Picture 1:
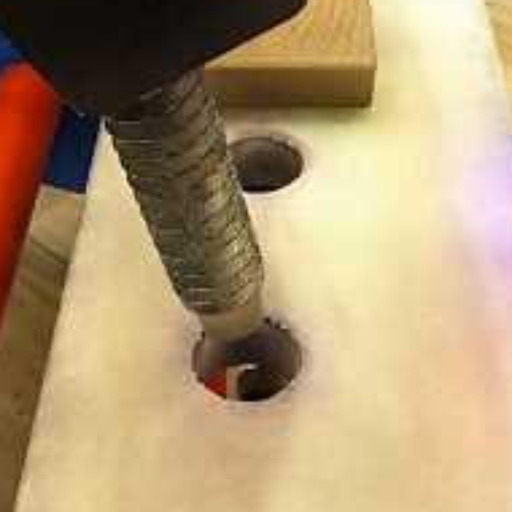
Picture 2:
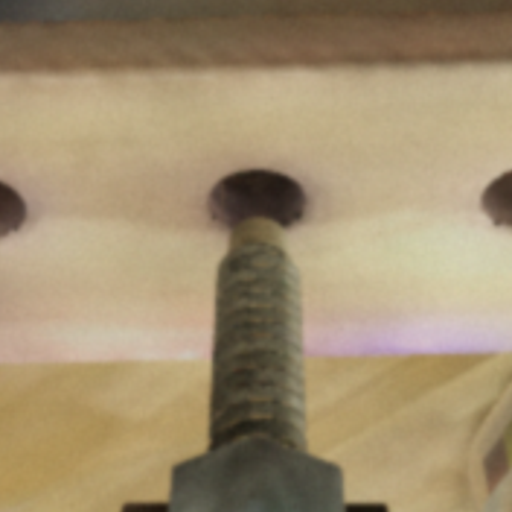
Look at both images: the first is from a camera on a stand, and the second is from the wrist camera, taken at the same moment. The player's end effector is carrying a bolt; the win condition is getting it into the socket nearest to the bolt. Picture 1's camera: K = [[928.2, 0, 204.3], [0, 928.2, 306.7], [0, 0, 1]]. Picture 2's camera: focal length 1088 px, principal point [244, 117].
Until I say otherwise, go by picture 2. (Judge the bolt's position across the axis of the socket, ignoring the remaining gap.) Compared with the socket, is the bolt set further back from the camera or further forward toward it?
Further forward
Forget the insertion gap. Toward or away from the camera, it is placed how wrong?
Too much toward the camera
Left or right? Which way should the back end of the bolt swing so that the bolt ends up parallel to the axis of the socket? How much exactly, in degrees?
2 degrees right
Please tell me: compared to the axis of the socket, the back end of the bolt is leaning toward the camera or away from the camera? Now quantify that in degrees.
11 degrees toward
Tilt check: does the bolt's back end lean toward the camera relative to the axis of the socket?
Yes
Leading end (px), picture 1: [233, 318]
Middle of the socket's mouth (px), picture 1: [246, 356]
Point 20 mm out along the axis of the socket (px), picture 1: [243, 248]
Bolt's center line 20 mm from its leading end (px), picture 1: [193, 205]
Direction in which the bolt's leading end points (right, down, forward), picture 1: [0.25, 0.64, 0.73]
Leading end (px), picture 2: [258, 237]
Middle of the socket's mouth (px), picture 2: [256, 203]
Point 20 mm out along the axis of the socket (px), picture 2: [259, 320]
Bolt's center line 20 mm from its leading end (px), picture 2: [257, 344]
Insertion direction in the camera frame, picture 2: [-0.02, -0.73, 0.69]
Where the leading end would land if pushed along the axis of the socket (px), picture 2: [257, 196]
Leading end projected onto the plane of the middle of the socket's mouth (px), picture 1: [235, 355]
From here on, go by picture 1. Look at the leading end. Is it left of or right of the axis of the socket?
Left
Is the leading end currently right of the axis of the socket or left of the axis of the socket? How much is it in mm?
1 mm left
